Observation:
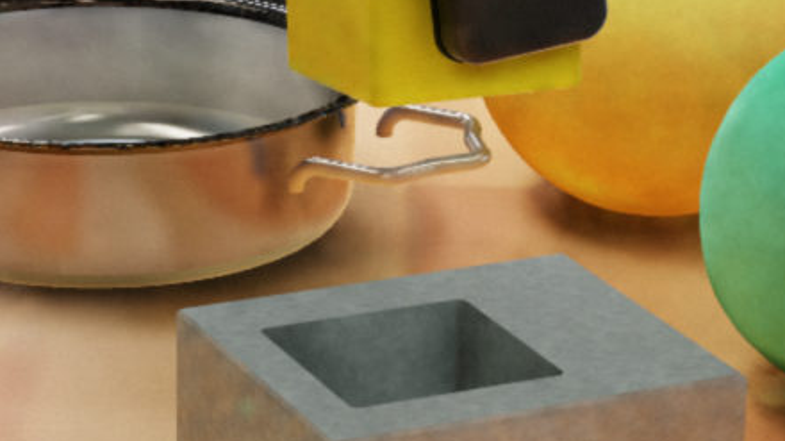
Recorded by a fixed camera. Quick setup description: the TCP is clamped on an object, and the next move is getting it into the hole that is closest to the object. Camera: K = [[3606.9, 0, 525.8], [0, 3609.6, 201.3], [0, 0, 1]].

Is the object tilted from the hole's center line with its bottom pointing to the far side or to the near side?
near side

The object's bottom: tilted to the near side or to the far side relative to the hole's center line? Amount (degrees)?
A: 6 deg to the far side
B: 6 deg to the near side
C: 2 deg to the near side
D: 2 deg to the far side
B

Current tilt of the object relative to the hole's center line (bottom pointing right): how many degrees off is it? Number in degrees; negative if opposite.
2

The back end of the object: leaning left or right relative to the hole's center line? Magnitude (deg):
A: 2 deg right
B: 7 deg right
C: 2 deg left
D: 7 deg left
C

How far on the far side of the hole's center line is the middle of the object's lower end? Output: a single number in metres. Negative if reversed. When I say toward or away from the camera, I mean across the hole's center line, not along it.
0.002

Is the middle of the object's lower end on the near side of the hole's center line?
no

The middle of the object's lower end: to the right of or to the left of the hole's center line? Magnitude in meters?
right, 0.002 m
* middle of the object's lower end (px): [433, 79]
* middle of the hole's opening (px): [410, 351]
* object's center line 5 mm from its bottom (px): [432, 41]
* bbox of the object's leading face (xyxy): [285, 51, 584, 110]
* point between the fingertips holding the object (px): [453, 30]
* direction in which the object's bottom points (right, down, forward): [0.01, 0.97, 0.22]
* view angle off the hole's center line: 69 deg
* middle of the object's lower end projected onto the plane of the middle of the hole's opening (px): [427, 345]
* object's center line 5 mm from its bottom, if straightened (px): [433, 42]
